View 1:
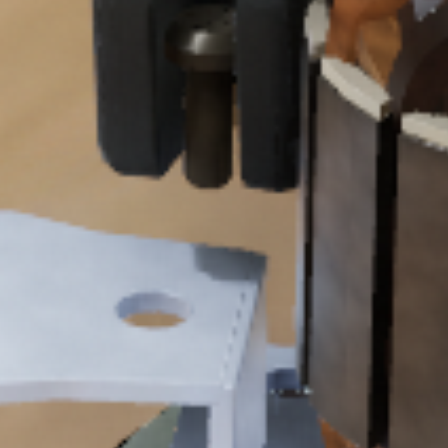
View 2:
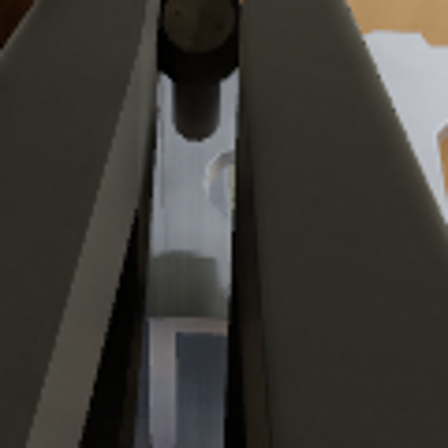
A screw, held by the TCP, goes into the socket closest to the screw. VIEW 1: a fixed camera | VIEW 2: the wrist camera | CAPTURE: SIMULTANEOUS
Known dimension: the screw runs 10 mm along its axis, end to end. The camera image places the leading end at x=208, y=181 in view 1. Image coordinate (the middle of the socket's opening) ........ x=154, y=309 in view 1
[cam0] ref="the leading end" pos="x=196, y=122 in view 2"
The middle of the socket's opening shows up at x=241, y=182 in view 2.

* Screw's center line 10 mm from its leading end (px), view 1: x=211, y=17
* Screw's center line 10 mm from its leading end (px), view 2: x=198, y=16
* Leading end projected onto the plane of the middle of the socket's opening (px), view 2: x=196, y=208
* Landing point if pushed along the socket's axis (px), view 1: x=205, y=300
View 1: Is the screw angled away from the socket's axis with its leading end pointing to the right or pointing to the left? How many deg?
0°
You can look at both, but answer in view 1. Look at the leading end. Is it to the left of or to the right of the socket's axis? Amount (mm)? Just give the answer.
3 mm right
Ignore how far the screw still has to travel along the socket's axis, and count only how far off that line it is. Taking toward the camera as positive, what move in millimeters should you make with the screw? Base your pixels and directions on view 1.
1 mm
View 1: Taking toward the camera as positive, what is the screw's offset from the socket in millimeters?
-1 mm
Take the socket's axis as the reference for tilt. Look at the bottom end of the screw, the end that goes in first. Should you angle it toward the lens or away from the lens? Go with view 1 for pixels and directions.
away
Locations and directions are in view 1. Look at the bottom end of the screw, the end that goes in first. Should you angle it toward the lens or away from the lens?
away
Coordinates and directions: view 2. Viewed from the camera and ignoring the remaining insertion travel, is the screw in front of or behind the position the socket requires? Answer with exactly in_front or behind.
in_front
